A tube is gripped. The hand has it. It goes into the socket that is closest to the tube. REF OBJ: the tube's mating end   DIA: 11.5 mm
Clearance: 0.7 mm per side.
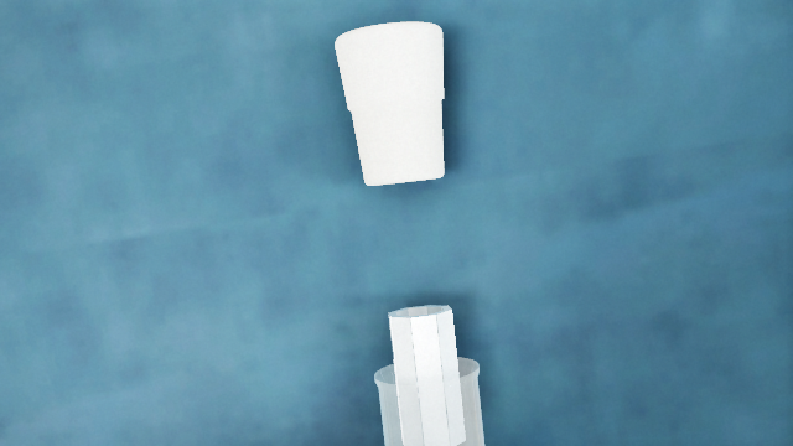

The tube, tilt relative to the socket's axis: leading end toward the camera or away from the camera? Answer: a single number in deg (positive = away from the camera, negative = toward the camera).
1
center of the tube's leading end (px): [419, 311]
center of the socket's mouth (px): [404, 181]
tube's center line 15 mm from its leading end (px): [428, 390]
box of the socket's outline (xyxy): [369, 177, 439, 185]
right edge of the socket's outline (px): [440, 177]
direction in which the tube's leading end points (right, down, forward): [-0.11, -0.99, -0.05]
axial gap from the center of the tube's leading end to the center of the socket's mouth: 24.2 mm
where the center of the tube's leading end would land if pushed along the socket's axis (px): [405, 181]
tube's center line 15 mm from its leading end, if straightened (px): [428, 390]
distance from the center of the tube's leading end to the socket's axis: 0.1 mm
